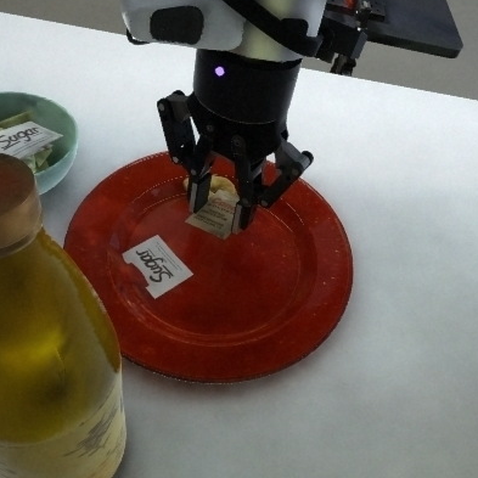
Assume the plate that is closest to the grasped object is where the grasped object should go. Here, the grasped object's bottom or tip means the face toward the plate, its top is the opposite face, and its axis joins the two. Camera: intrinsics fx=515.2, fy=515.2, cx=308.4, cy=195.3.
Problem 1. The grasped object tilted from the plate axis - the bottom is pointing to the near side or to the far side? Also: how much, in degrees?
8° to the near side
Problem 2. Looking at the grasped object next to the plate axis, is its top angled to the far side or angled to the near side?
far side
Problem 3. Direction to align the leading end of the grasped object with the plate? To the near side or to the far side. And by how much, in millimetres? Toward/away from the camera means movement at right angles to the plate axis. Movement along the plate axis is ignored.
22 mm to the near side
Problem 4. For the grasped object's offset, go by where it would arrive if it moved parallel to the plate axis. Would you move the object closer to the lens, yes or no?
Yes
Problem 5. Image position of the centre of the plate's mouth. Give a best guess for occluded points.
(216, 244)
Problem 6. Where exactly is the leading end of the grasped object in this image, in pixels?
(222, 212)
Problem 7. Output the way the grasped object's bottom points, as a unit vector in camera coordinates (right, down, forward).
[-0.23, 0.76, 0.61]
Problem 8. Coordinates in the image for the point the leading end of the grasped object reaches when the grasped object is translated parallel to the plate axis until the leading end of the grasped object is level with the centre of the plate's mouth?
(220, 226)
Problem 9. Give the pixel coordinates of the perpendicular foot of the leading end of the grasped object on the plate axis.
(219, 231)
